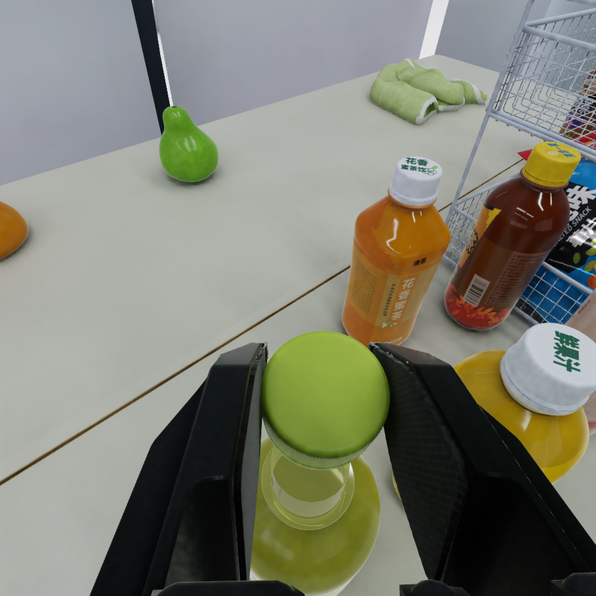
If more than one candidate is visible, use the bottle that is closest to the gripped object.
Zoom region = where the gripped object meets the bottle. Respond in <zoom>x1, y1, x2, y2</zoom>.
<zoom>210, 340, 460, 590</zoom>
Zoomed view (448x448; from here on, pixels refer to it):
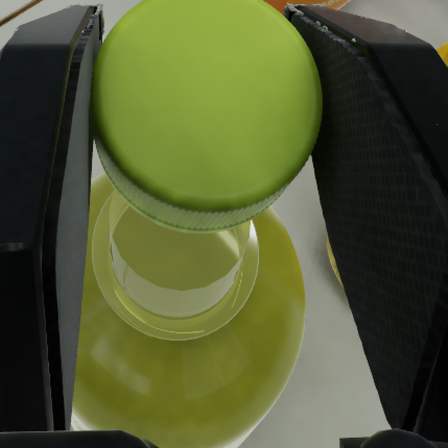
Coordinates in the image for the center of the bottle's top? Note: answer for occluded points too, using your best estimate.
[180, 213]
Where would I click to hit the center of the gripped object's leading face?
[196, 124]
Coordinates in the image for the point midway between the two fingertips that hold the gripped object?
[193, 9]
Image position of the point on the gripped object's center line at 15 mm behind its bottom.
[205, 92]
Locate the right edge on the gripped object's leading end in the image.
[297, 141]
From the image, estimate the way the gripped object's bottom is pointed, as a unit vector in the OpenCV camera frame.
[-0.03, 0.51, 0.86]
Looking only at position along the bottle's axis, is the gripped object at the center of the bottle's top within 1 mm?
No
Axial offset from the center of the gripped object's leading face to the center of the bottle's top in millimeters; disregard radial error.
26.8 mm
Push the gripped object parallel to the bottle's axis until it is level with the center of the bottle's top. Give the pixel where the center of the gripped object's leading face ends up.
[186, 195]
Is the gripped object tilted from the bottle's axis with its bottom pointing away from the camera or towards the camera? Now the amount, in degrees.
Away, 11 degrees
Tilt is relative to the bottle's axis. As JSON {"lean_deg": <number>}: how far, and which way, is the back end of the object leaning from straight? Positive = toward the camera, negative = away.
{"lean_deg": 11}
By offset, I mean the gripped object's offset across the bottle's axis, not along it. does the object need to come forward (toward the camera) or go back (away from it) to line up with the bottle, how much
forward, 3.2 mm
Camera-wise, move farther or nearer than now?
Nearer
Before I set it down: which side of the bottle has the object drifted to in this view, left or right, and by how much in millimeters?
Right, 0.6 millimeters
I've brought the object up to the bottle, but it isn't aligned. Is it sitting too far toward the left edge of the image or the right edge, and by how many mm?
The right edge, 0.6 mm
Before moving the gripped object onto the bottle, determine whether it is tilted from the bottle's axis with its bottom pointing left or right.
Left
